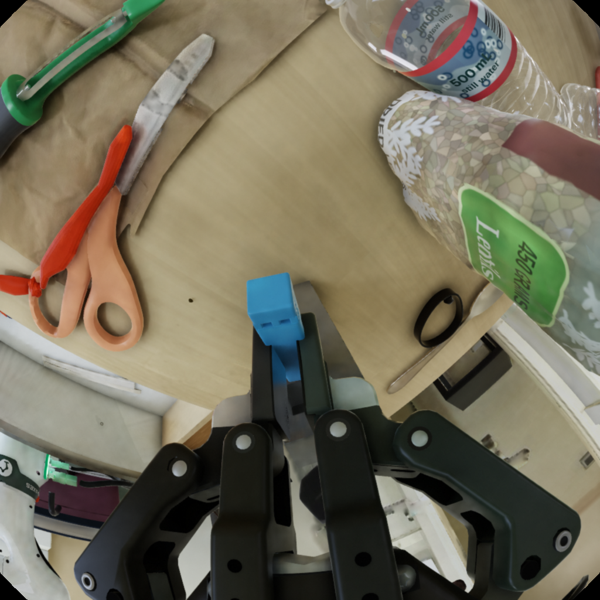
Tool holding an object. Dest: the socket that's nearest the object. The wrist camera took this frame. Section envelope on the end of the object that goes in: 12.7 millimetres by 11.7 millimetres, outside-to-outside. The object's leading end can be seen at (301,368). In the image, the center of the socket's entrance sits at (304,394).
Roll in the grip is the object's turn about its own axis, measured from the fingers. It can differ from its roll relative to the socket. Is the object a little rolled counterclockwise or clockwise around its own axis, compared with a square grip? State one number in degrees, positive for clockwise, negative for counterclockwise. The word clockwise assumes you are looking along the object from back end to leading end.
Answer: -1.0
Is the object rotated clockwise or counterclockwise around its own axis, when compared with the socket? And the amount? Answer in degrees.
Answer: clockwise, 10.5 degrees
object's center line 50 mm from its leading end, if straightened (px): (276,274)
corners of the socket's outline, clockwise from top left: (281,386), (318,374), (330,403), (290,416)
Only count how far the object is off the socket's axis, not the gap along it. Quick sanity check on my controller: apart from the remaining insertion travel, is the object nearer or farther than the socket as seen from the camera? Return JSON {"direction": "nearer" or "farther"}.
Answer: {"direction": "farther"}
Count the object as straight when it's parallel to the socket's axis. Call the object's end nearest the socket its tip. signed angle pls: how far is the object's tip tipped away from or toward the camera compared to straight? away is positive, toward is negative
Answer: +18.5°
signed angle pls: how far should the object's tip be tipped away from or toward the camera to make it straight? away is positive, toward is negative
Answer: -18.5°
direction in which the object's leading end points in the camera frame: [0.14, 0.53, 0.84]
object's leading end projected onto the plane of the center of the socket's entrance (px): (302,372)
